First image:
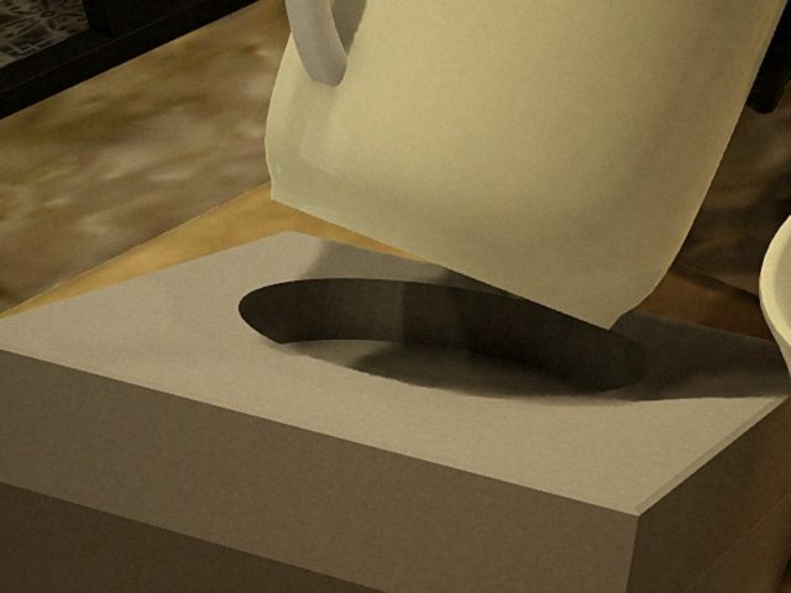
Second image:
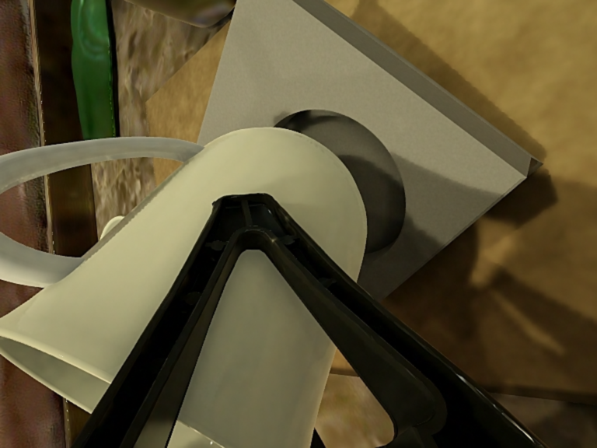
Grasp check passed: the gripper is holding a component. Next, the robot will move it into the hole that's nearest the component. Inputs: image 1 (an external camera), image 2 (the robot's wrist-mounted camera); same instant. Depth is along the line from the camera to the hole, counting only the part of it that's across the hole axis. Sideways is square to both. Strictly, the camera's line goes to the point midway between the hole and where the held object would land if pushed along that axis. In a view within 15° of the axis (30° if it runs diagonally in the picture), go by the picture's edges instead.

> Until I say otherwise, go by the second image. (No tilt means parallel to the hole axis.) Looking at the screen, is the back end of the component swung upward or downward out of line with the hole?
downward
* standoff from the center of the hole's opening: 14.5 mm
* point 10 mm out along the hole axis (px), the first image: [453, 279]
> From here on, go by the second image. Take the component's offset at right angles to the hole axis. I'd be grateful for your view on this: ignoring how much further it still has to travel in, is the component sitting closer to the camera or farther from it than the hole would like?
farther
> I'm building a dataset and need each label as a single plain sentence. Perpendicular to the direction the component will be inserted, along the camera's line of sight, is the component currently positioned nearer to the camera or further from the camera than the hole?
It is positioned further from the camera.
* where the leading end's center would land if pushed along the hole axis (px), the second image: [305, 182]
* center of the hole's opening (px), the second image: [322, 195]
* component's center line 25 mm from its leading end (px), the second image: [263, 234]
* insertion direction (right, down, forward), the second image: [0.53, -0.43, 0.73]
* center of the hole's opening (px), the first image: [445, 332]
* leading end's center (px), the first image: [439, 264]
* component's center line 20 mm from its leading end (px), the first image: [480, 158]
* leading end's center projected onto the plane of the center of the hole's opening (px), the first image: [427, 342]
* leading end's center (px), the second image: [288, 194]
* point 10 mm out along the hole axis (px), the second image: [311, 204]
